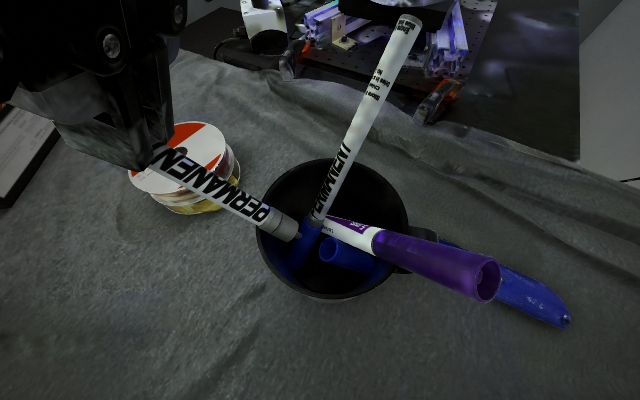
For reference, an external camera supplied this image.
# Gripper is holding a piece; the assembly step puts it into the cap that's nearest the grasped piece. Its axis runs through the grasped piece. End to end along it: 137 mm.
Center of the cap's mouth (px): (327,249)
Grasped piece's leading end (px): (300,237)
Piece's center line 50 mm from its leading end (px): (221,191)
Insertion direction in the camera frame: [0.68, 0.41, 0.61]
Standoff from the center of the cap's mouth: 26 mm
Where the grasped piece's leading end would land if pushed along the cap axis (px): (329,248)
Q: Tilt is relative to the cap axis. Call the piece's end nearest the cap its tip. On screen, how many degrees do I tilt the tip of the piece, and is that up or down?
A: 6°, up
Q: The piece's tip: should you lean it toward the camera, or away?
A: away
